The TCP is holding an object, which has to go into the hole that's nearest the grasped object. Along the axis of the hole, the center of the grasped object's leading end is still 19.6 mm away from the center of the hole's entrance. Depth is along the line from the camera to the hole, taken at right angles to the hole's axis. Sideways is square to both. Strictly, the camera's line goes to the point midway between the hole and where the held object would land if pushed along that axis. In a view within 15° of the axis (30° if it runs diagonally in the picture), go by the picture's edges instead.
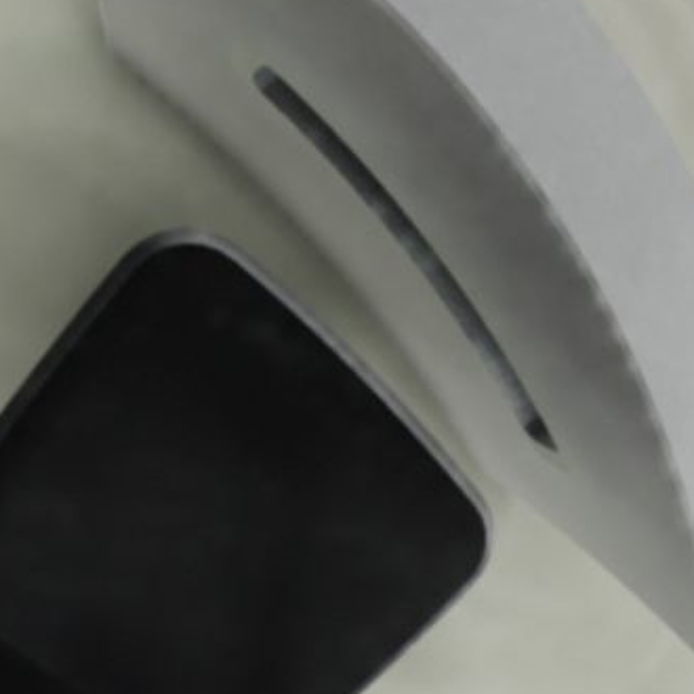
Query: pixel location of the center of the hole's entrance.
(428, 262)
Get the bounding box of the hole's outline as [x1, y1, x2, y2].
[252, 65, 551, 450]
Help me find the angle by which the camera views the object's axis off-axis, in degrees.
80.2
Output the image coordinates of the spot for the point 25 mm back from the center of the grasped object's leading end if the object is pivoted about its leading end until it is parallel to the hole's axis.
(249, 478)
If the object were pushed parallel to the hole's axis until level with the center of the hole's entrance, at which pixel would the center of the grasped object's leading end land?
(462, 294)
